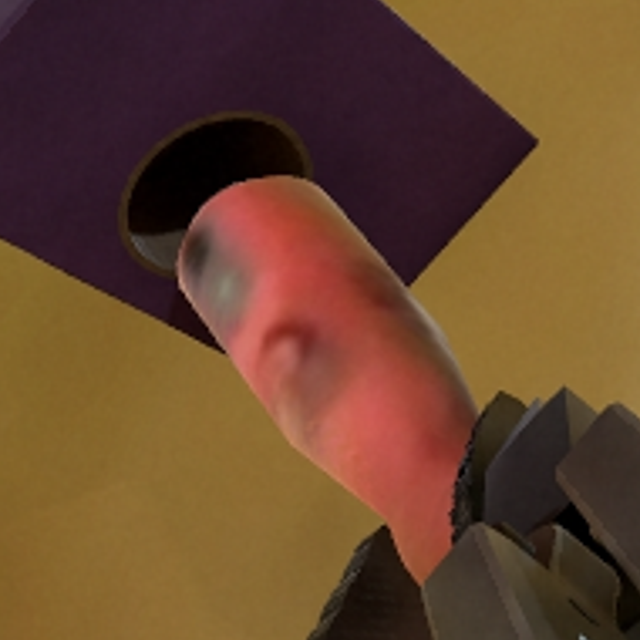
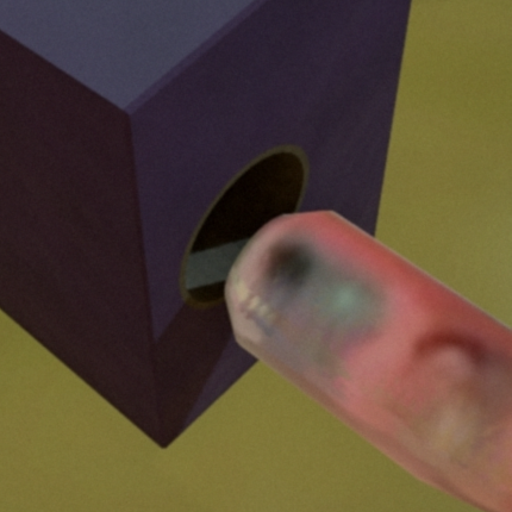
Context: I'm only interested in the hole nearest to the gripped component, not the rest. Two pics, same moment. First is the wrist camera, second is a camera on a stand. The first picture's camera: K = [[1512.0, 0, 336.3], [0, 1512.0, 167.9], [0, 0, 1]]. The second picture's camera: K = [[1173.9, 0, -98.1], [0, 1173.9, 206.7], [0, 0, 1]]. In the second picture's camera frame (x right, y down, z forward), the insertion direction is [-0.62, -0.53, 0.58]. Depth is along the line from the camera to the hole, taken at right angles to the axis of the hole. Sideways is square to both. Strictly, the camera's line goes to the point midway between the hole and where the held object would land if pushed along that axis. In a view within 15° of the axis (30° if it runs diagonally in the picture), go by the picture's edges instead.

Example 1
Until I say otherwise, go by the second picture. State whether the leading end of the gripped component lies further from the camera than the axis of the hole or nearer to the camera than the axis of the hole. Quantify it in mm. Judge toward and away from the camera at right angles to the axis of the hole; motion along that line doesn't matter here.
Further, 3 mm

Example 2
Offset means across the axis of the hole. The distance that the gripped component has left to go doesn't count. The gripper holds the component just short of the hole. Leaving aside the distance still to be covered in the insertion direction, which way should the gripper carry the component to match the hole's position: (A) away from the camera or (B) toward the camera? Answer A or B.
B

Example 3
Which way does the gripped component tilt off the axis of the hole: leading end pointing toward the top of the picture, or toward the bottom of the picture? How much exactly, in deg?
Up, 1°

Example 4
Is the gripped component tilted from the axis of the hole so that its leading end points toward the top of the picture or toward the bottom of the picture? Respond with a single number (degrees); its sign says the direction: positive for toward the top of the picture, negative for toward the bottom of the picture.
1

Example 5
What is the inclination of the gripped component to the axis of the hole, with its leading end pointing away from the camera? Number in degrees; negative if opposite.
0

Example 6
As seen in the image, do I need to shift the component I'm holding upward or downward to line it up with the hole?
upward

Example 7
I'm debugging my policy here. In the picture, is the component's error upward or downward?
Downward
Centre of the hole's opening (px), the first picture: (219, 197)
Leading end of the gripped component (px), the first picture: (243, 226)
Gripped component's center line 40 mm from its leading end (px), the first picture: (399, 432)
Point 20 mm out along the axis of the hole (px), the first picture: (291, 287)
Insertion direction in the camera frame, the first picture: [-0.49, -0.53, 0.69]
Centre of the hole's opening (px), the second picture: (246, 228)
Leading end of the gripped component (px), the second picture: (260, 259)
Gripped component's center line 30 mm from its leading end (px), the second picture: (451, 398)
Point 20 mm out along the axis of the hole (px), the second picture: (370, 312)
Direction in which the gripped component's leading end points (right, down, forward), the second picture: [-0.60, -0.54, 0.58]
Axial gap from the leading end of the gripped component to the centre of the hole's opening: 3 mm
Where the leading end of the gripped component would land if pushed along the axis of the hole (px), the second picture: (242, 247)
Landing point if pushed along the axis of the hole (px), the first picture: (232, 212)

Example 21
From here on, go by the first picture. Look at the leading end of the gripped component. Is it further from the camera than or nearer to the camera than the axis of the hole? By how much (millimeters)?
Further, 4 mm

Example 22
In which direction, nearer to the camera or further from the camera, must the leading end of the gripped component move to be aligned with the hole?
Nearer
